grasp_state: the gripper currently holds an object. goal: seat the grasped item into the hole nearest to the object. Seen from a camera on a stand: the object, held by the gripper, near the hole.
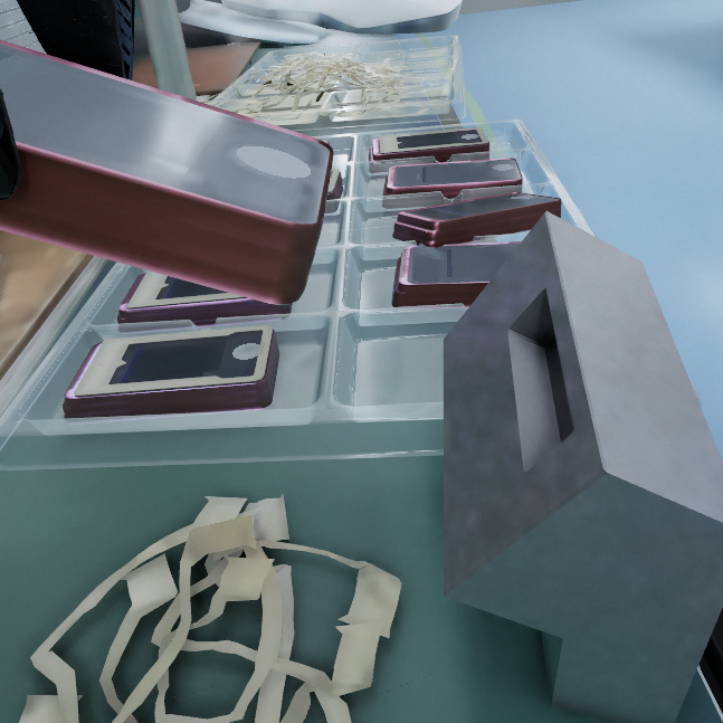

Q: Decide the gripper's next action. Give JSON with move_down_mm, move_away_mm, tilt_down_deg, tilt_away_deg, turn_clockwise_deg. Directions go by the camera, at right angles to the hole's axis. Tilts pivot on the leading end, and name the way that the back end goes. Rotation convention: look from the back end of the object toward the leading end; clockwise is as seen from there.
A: {"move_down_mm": 10.7, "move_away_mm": 11.0, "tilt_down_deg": -9, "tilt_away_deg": -3, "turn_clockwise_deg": 9}
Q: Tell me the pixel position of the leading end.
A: (320, 218)
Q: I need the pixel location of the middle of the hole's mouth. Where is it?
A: (535, 372)
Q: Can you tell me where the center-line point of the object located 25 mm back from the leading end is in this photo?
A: (202, 184)
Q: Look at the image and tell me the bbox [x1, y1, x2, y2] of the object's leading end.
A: [300, 146, 336, 308]
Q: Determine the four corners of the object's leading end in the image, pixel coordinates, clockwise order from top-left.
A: (336, 146), (324, 227), (300, 308), (318, 212)
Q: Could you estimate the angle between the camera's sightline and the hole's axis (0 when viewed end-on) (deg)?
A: 62 degrees
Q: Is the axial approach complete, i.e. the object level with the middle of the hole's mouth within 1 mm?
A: no
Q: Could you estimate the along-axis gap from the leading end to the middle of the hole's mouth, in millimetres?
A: 66 mm
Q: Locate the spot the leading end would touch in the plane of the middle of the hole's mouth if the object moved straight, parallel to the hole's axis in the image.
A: (577, 342)
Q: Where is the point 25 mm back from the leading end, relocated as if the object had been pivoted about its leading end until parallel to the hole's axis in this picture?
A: (208, 164)
